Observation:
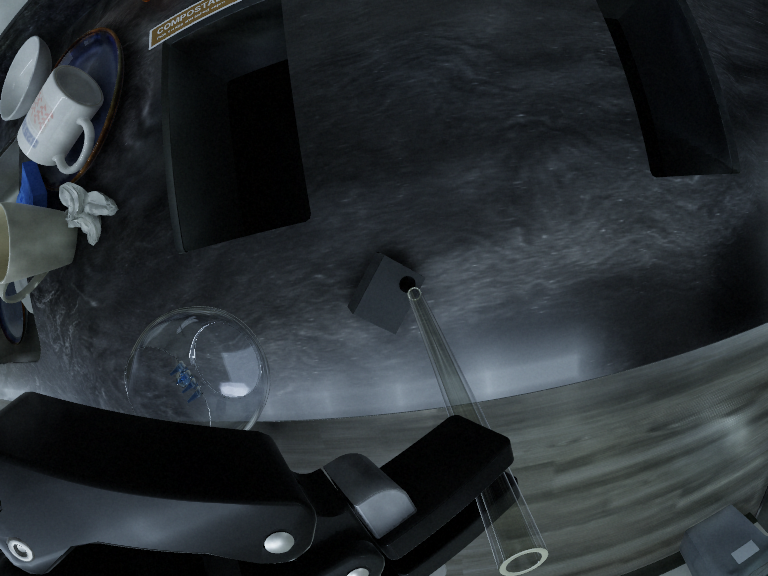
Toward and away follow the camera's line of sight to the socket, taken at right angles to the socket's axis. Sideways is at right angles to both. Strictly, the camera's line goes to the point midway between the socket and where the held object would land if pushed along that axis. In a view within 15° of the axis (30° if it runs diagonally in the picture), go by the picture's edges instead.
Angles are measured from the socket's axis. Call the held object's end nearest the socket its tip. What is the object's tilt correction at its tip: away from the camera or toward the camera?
The tip needs 9° toward the camera.
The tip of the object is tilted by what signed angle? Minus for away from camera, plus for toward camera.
-9°
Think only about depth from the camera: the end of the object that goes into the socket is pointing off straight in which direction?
Away from the camera
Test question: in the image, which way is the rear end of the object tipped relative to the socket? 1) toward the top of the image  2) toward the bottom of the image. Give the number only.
2
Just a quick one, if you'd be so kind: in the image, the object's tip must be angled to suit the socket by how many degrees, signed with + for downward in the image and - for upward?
+10°
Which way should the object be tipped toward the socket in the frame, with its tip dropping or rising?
dropping
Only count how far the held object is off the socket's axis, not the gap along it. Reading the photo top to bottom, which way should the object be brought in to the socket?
Toward the top
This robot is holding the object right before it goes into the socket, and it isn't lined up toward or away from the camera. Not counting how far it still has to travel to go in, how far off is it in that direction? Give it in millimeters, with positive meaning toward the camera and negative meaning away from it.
-7.1 mm
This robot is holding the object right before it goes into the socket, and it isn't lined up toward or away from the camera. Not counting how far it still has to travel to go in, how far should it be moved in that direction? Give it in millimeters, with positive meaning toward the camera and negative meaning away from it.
+7.1 mm
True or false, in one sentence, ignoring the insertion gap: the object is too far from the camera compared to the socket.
True, it is too far from the camera.
